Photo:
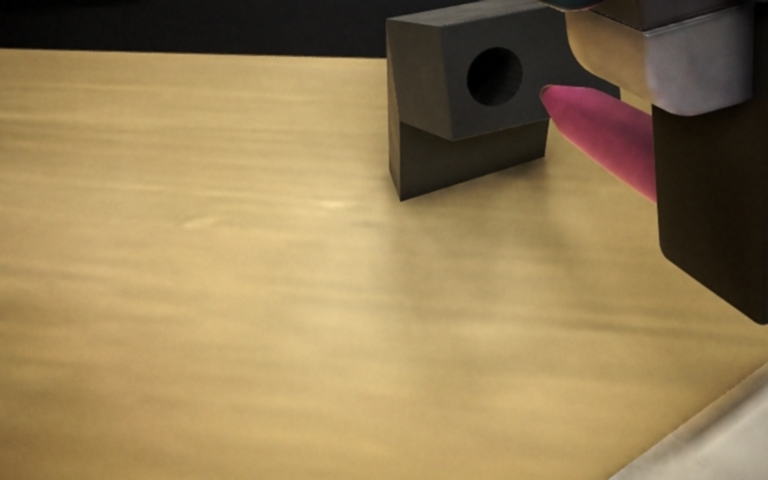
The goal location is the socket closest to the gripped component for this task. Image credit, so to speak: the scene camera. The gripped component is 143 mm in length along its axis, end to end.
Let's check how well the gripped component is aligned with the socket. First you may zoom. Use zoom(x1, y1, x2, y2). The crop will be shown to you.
zoom(380, 0, 720, 340)
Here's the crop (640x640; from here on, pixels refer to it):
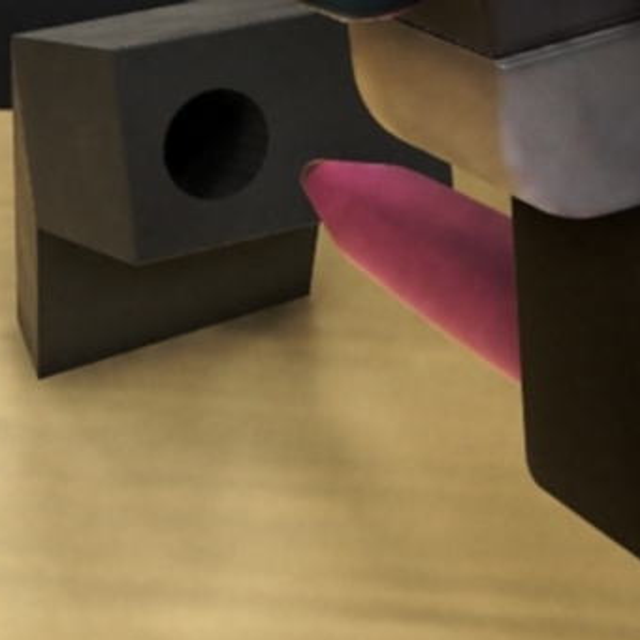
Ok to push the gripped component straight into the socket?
Not yet. Swing the gripped component's rear end 10° toward the top of the picture, pivoting on its leading end. Then guide it straight in.
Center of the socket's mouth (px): [216, 144]
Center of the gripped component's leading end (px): [312, 173]
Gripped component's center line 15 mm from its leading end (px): [390, 221]
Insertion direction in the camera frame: [-0.36, -0.25, 0.90]
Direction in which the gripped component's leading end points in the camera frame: [-0.32, -0.41, 0.86]
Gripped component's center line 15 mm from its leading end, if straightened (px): [400, 193]
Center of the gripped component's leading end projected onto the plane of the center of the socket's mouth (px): [213, 149]
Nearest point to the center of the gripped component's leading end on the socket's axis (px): [315, 167]
